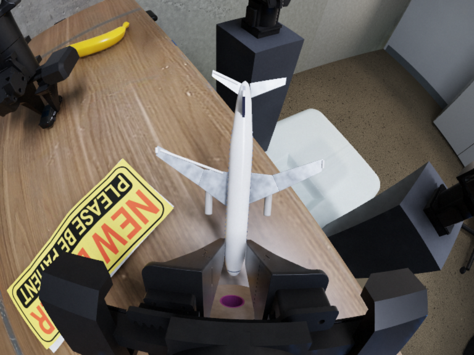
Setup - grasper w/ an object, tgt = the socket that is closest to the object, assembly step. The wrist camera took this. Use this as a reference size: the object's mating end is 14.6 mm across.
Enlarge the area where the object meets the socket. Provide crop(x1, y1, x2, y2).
crop(150, 200, 290, 340)
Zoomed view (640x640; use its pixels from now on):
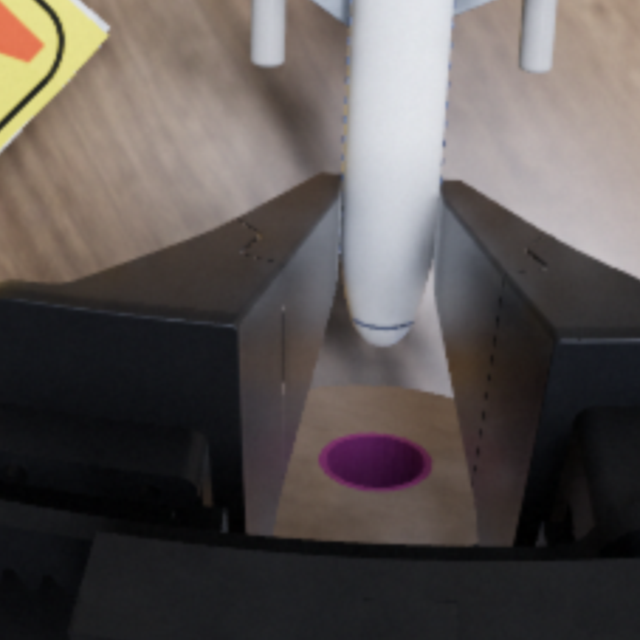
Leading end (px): x=380, y=344
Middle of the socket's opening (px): x=375, y=461
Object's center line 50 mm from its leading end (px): x=394, y=61
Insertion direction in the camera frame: [-0.06, 1.00, 0.03]
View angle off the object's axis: 60°
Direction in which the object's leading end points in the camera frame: [-0.05, 0.99, 0.09]
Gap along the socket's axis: 25.8 mm
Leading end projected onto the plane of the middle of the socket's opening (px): x=373, y=469
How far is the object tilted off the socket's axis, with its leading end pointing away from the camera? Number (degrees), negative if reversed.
3
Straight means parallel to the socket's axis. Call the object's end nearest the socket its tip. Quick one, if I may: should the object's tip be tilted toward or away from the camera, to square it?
Toward
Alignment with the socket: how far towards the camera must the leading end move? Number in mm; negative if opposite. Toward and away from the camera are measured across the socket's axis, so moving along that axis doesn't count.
-2.8
